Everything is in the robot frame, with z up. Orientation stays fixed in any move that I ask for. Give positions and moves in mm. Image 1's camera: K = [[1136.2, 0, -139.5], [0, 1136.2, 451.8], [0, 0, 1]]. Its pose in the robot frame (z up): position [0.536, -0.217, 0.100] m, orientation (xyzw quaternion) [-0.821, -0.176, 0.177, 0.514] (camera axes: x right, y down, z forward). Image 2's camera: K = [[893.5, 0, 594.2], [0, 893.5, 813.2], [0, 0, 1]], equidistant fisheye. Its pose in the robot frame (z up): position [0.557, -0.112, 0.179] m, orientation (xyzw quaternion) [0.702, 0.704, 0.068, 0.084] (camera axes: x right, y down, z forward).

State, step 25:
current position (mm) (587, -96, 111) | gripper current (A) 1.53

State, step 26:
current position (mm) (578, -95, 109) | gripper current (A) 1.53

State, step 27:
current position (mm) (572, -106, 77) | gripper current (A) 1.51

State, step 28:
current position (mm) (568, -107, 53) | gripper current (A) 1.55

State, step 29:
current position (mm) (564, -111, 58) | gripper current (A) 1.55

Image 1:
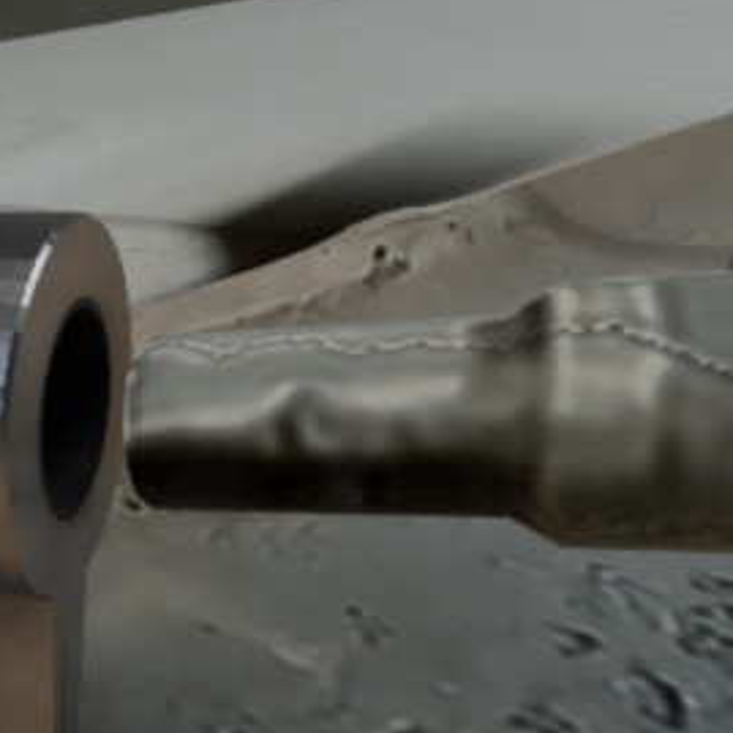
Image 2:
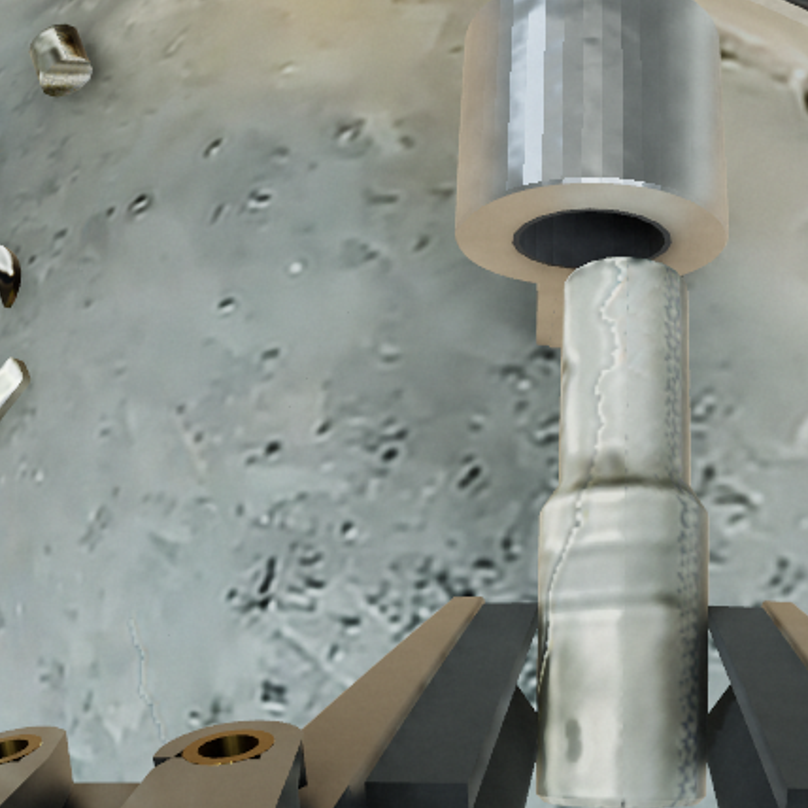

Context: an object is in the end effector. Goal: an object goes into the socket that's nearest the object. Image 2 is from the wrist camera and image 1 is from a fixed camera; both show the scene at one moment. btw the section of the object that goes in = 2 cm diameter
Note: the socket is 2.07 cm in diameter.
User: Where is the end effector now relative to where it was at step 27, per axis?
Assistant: (-8, -5, -19)
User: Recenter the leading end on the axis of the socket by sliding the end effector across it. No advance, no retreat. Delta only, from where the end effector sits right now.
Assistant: (0, -5, 3)
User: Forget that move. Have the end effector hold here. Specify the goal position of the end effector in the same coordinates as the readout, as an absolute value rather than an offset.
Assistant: (564, -111, 58)
